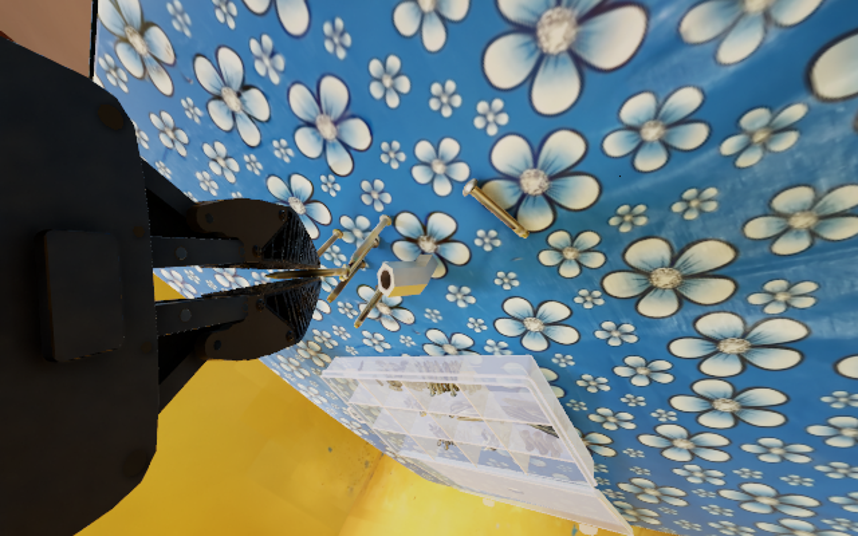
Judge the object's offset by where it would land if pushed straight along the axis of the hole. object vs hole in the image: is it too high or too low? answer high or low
high

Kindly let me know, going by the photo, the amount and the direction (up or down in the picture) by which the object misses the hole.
Up, 7.1 mm

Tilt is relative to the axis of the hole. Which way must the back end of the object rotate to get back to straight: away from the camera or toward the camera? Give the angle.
Toward the camera, 4°

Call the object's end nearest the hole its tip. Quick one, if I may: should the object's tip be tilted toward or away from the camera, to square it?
Away

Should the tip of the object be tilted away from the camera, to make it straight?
Yes
